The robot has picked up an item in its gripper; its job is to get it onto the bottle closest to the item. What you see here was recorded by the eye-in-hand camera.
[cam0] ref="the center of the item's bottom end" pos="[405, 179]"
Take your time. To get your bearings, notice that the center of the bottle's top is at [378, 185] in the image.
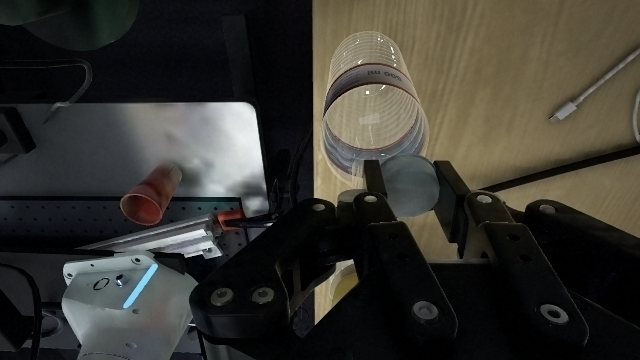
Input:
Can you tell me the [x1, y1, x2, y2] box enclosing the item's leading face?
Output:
[373, 152, 437, 204]

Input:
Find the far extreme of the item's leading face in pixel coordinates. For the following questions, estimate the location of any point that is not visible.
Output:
[408, 204]

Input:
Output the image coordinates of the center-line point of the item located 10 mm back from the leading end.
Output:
[408, 192]

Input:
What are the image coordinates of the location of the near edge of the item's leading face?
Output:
[401, 153]

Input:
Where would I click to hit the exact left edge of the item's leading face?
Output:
[373, 184]

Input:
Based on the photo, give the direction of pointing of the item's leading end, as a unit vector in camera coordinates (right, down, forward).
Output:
[0.05, -0.56, 0.83]

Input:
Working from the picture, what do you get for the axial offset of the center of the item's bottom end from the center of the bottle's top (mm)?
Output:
2.5

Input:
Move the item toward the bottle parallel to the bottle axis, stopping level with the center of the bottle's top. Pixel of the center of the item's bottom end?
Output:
[404, 176]

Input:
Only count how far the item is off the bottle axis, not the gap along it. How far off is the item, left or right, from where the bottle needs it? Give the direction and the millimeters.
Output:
12.8 mm right

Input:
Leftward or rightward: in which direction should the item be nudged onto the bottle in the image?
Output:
Leftward

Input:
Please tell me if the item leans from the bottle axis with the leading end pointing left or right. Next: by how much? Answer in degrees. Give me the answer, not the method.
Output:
1 degree left

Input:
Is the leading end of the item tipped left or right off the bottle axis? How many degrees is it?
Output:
1 degree left

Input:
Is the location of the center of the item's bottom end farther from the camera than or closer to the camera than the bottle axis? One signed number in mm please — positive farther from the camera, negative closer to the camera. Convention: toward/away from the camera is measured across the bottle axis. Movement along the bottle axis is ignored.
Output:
-2.7

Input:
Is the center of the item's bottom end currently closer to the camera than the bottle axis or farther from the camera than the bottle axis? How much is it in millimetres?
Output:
2.7 mm closer
